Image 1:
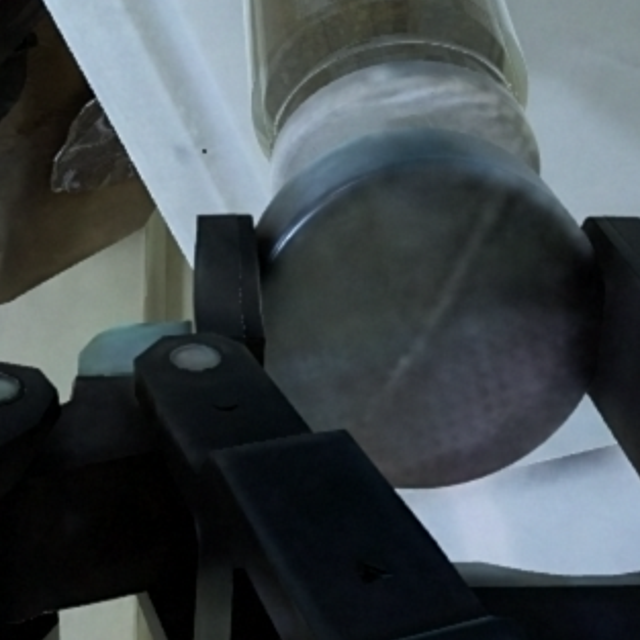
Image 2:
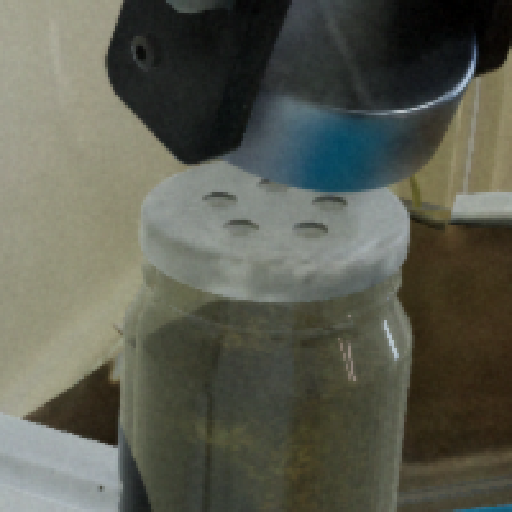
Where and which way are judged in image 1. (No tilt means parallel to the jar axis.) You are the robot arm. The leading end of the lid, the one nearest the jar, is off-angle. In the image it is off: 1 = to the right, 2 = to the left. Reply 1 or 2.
2

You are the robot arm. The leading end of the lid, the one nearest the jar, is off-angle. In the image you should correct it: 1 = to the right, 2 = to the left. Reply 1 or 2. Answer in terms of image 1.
1

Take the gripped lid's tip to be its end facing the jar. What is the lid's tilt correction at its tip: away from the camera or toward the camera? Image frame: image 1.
The tip needs 21° toward the camera.

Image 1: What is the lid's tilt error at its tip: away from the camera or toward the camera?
The tip is off by 21° away from the camera.

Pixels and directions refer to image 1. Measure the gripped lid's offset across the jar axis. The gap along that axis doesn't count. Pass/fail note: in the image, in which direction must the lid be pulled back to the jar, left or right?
Right

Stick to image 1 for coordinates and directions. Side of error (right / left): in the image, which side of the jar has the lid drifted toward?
Left
